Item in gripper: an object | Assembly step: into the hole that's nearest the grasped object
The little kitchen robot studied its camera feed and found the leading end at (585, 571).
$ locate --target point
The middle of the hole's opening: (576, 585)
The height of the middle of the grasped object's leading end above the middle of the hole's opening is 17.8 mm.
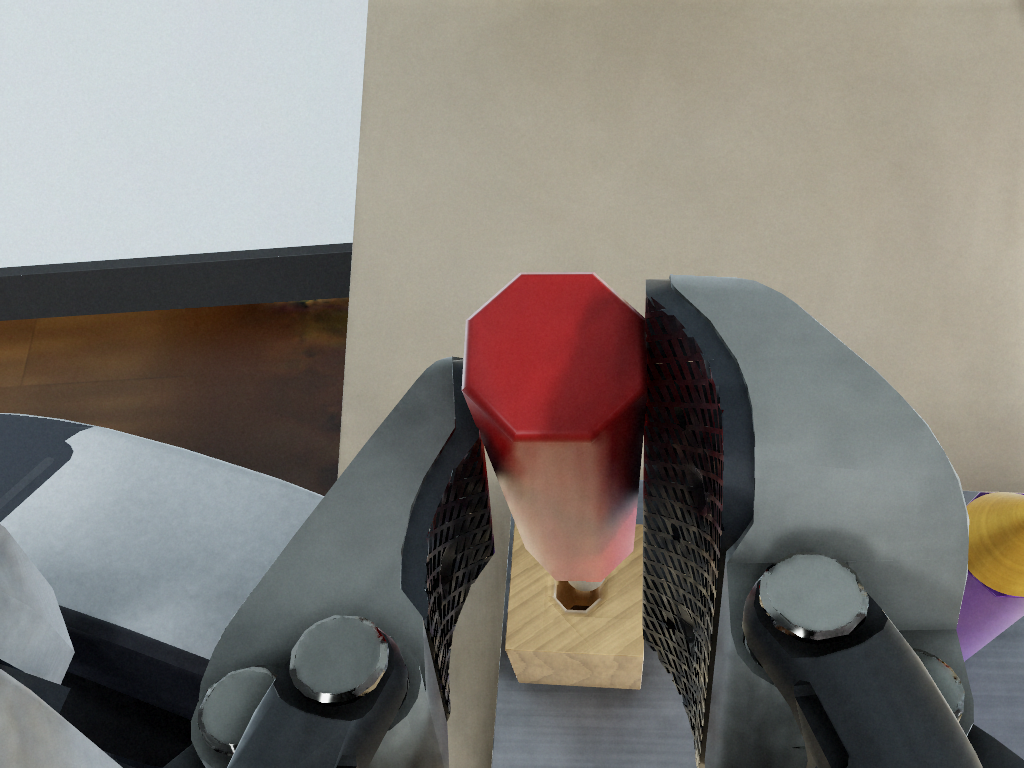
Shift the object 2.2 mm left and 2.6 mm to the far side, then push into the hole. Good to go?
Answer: Not yet. Tilt the object's back end 7° to the far side, pivoting on its leading end. Then make that move, and push it straight in.
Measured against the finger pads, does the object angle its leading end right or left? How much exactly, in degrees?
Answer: 1° right
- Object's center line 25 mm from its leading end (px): (582, 546)
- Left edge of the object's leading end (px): (565, 573)
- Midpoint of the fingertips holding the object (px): (559, 367)
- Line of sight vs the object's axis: 10°
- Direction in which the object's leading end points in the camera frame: [0.09, 0.35, 0.93]
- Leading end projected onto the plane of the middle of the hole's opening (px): (587, 595)
